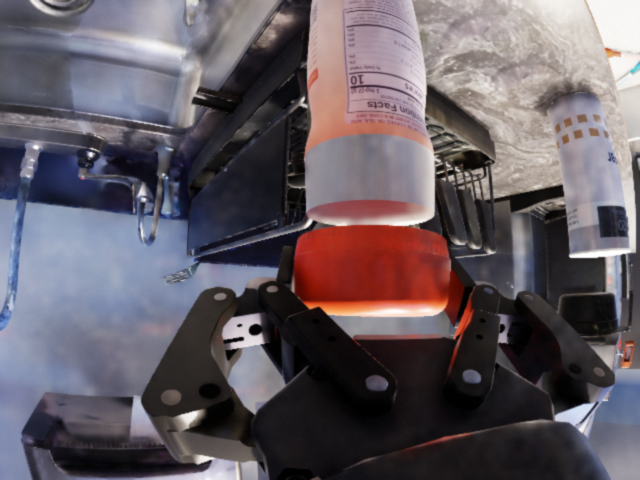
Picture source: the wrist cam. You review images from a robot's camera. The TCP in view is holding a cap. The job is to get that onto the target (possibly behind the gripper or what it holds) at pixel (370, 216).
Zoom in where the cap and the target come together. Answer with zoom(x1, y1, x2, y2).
zoom(260, 120, 500, 360)
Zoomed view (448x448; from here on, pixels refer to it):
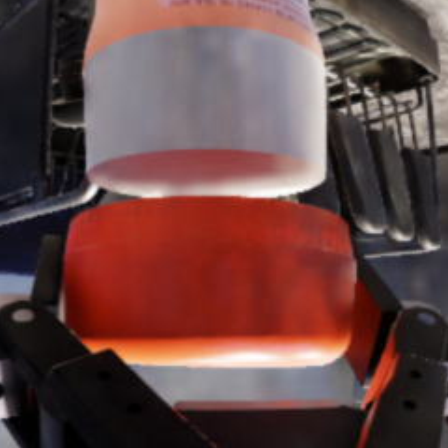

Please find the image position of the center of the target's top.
(205, 180)

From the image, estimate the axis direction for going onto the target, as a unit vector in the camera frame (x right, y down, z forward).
[0.03, -0.99, 0.14]

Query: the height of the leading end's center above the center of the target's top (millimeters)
15.2 mm

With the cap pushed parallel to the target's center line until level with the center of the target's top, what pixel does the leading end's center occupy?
(209, 173)

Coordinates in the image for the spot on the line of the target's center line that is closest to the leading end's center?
(205, 234)

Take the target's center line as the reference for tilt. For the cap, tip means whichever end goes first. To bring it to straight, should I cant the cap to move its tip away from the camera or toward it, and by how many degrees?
Tip toward the camera, 4°

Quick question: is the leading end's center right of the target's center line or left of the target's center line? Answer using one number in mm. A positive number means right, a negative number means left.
0.8

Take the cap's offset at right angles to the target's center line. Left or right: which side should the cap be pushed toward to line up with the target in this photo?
left

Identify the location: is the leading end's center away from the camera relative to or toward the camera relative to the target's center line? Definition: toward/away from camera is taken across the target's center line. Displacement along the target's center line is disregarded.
toward
